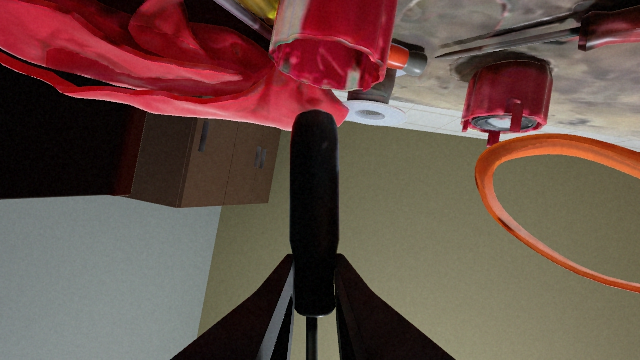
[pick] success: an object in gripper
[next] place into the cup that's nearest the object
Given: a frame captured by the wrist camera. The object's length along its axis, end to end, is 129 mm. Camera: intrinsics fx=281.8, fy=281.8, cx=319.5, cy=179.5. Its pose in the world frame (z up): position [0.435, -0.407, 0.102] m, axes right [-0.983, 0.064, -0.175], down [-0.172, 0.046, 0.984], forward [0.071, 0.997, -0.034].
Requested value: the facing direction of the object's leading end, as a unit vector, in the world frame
[0.18, 0.08, -0.98]
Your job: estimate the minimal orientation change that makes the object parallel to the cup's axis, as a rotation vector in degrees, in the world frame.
[-4, 11, 0]
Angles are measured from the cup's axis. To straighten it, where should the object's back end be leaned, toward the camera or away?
It should be leaned away from the camera.
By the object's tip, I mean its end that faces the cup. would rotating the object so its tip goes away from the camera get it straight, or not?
no
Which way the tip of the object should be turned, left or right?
It should be turned to the right.
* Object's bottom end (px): [314, 112]
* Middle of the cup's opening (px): [327, 68]
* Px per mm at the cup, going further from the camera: 1.0
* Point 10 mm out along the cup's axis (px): [323, 90]
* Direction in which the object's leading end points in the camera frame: [0.00, -0.99, 0.12]
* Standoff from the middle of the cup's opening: 20.0 mm
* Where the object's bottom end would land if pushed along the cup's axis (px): [322, 67]
